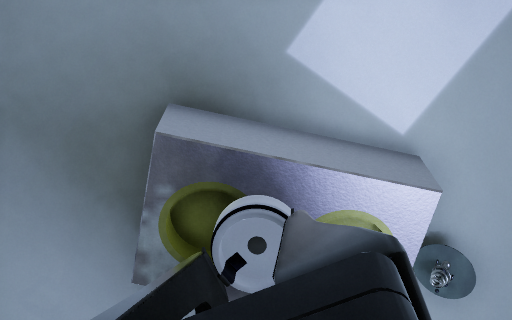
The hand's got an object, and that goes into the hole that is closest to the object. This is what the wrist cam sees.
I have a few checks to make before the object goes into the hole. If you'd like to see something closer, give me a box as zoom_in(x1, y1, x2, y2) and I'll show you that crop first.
zoom_in(120, 20, 420, 320)
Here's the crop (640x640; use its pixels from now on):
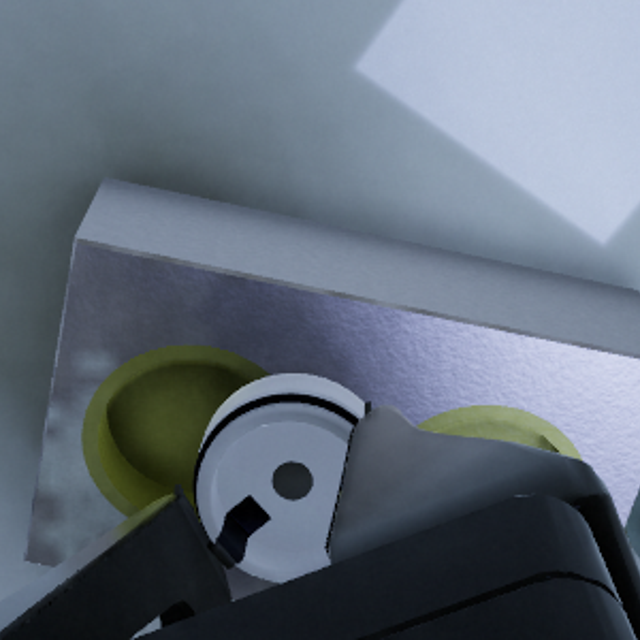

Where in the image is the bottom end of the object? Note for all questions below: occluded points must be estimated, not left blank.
(294, 462)

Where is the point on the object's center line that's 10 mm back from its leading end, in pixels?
(291, 489)

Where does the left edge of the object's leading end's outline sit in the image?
(201, 453)

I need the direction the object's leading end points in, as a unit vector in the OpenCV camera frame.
[0.05, -0.22, 0.97]

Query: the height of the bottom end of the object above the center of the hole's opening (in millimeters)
5.4 mm

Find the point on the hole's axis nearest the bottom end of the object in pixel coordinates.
(189, 464)

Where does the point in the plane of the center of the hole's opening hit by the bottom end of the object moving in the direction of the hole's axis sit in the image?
(294, 443)

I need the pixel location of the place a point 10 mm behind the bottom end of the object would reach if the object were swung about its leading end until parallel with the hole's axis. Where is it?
(294, 501)

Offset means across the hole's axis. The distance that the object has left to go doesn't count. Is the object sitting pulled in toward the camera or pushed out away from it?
Pulled in toward the camera, 1.6 mm.

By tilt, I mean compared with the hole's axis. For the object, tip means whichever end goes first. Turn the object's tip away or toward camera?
toward

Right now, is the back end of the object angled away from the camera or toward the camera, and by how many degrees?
Toward the camera, 10 degrees

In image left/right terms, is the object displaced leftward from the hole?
No

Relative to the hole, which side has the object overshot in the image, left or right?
Right

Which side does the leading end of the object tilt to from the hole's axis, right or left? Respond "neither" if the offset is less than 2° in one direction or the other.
right
